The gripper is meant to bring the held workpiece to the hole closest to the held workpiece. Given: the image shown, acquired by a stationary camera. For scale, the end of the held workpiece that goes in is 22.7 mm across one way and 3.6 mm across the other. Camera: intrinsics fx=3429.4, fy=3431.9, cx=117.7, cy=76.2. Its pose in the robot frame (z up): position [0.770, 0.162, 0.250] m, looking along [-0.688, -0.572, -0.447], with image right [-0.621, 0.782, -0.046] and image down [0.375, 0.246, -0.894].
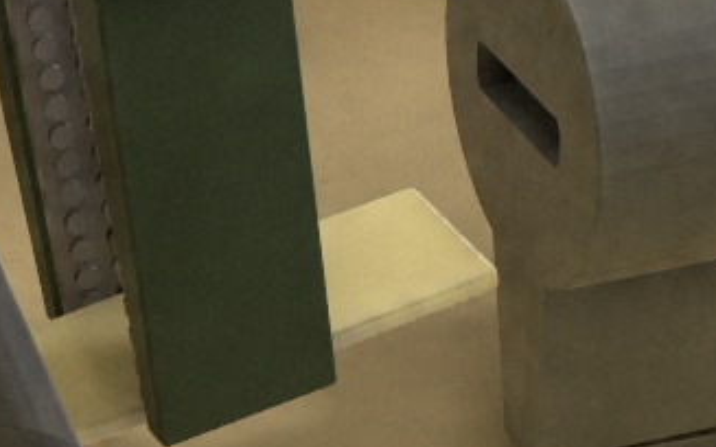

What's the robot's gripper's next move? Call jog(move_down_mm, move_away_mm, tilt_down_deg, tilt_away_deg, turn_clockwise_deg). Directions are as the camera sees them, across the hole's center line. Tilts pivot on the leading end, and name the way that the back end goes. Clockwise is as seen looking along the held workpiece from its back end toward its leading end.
jog(-14.9, -7.8, -9, 3, -4)
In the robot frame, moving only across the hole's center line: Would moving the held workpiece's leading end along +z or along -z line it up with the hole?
+z
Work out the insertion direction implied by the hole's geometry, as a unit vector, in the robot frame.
[-0.83, 0.56, 0.00]
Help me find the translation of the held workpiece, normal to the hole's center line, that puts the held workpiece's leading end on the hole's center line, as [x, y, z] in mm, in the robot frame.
[-0.5, -0.7, 16.8]
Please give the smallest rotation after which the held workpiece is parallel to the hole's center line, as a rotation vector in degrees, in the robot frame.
[-3, -5, -7]
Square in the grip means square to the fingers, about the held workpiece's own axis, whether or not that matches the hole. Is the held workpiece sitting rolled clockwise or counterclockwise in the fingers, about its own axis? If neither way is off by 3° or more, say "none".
clockwise
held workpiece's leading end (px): [457, 235]
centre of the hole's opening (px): [517, 103]
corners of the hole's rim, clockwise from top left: [476, 36], [560, 122], [559, 173], [476, 84]
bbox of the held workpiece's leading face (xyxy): [413, 182, 502, 289]
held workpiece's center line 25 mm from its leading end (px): [283, 300]
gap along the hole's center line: 8.5 mm
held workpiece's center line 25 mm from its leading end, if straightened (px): [272, 272]
